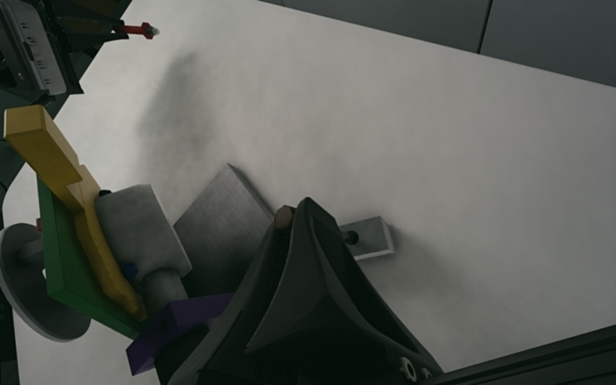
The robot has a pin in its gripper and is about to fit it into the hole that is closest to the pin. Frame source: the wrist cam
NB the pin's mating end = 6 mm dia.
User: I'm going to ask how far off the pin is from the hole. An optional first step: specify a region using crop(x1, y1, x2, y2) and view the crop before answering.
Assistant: crop(300, 190, 400, 290)
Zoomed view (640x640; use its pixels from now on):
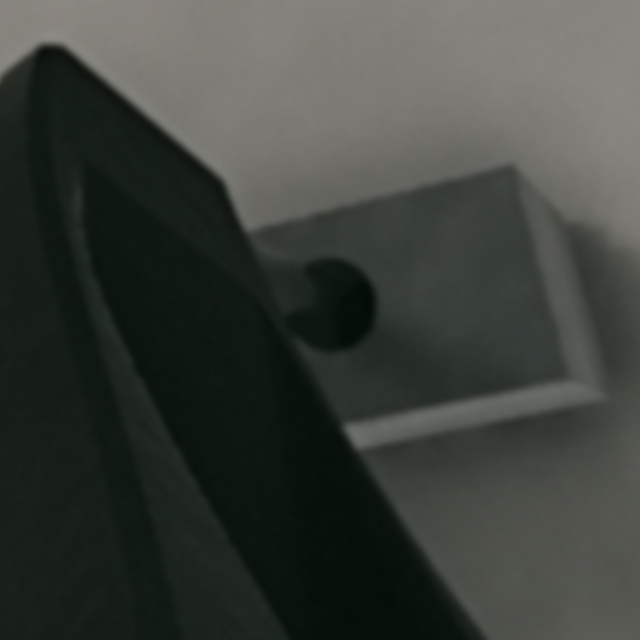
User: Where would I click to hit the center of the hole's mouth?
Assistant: (329, 304)
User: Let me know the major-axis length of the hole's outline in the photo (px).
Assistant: 96
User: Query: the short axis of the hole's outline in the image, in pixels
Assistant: 92
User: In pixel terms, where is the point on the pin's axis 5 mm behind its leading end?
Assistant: (282, 287)
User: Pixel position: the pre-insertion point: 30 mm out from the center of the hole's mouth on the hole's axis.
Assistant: (230, 268)
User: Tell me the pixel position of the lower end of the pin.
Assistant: (307, 294)
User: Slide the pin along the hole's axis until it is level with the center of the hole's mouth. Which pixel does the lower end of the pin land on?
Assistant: (315, 297)
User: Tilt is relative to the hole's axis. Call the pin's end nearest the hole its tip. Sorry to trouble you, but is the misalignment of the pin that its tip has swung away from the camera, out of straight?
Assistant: No
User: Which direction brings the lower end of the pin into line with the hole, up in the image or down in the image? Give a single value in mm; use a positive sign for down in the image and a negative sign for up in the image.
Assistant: 0
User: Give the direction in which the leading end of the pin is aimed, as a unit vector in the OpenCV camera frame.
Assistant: [0.61, 0.27, 0.75]
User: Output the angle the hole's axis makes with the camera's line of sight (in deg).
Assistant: 16
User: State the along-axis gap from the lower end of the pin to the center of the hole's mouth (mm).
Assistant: 3
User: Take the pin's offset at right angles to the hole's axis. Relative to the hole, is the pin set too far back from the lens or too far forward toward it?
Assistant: Too far back from the lens, 2 mm.
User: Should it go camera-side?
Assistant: Yes.
